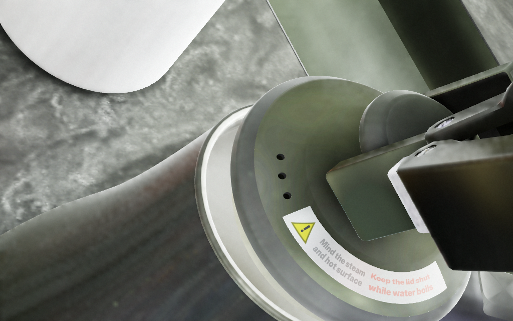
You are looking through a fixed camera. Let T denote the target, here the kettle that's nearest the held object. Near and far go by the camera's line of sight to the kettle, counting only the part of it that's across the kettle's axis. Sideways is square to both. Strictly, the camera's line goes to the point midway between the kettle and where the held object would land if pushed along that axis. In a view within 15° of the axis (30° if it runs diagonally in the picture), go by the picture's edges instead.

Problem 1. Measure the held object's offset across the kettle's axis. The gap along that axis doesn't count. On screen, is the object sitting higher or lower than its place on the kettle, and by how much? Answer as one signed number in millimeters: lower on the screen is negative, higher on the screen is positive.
-4 mm

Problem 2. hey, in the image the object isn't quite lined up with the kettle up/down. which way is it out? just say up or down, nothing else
down

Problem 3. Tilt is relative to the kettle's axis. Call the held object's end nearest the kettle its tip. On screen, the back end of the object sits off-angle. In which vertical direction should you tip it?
Up

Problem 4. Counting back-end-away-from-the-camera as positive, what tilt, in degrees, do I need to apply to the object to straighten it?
4 degrees

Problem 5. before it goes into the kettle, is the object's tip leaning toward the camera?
no

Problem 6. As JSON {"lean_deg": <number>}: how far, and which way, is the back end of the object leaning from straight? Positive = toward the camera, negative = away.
{"lean_deg": 4}
